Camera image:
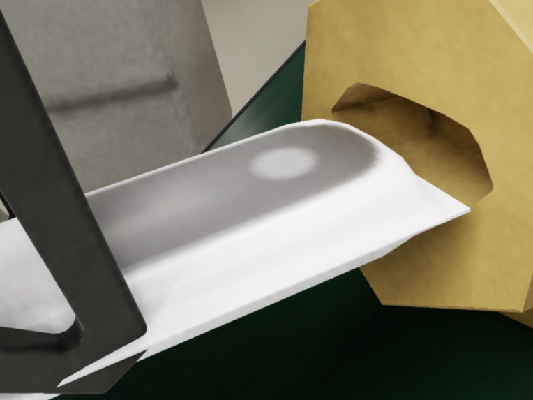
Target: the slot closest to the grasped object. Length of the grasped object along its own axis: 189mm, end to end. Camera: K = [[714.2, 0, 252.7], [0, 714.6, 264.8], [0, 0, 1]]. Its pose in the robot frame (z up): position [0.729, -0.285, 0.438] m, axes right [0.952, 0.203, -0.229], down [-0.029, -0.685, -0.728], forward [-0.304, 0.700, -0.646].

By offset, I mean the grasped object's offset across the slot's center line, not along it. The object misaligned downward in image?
Yes
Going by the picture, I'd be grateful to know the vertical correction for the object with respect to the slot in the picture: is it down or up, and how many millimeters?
Up, 3.4 mm
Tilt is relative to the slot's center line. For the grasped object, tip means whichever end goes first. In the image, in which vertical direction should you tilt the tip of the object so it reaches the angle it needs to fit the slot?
Down
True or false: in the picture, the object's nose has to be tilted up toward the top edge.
False
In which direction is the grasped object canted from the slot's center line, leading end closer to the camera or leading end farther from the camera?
closer
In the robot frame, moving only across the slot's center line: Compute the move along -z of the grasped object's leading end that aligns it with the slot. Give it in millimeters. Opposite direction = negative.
-2.7
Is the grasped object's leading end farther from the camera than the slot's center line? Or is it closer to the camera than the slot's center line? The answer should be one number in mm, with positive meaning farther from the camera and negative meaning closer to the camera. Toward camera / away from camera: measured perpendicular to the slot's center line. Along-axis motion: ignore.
-0.2
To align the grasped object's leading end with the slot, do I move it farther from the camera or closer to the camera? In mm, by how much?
farther, 0.2 mm
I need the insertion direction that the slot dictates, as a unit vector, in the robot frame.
[0.67, 0.69, -0.28]
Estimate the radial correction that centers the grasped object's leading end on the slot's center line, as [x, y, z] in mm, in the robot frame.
[-0.9, 1.9, 2.7]
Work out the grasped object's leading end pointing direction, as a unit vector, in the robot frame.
[0.76, 0.64, -0.14]
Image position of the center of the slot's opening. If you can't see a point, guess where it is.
[403, 145]
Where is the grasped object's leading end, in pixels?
[394, 162]
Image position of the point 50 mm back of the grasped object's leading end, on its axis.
[207, 233]
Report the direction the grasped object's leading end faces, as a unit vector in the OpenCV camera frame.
[0.88, -0.36, 0.30]
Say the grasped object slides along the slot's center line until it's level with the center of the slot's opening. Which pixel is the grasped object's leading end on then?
[407, 158]
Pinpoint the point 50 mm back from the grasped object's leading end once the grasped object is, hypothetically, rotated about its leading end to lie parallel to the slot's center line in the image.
[215, 215]
